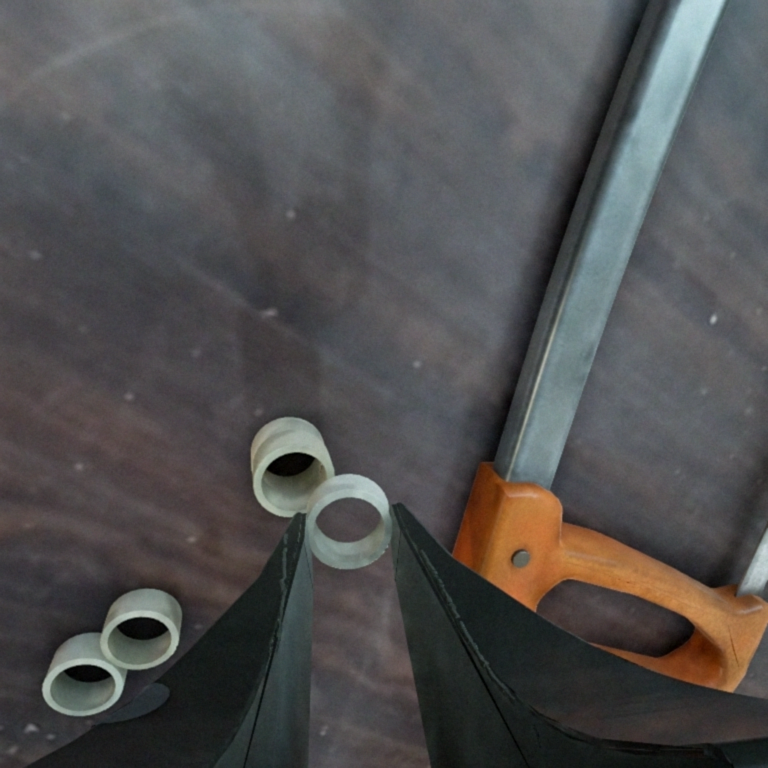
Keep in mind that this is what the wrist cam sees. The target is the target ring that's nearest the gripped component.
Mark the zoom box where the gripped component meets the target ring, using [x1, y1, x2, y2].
[160, 310, 480, 630]
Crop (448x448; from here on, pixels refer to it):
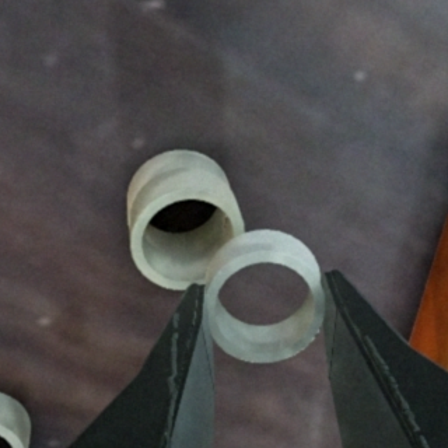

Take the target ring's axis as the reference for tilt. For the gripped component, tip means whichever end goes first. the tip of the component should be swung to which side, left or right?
left

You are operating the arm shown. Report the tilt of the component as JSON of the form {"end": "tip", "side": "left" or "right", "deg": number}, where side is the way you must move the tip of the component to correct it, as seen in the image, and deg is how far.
{"end": "tip", "side": "left", "deg": 7}

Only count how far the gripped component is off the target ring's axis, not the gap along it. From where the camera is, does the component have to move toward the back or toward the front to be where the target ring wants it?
front

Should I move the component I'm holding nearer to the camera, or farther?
I should move it nearer.

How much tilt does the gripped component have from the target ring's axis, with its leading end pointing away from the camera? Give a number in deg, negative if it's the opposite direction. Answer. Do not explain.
+7

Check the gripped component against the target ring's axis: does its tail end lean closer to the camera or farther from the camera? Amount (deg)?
Closer, 7°

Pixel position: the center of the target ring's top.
x=188, y=240

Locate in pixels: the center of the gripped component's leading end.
x=263, y=283

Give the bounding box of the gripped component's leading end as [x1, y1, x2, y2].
[204, 229, 320, 335]

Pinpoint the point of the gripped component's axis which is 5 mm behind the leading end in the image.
x=264, y=296

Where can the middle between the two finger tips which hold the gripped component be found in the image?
x=262, y=269

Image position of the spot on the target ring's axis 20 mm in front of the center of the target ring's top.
x=199, y=299

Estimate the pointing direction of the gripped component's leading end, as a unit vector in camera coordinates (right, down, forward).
[-0.10, -0.23, 0.97]

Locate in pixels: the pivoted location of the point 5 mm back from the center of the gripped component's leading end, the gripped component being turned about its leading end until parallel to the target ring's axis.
x=268, y=298

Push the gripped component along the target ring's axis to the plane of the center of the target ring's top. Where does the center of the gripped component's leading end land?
x=256, y=263
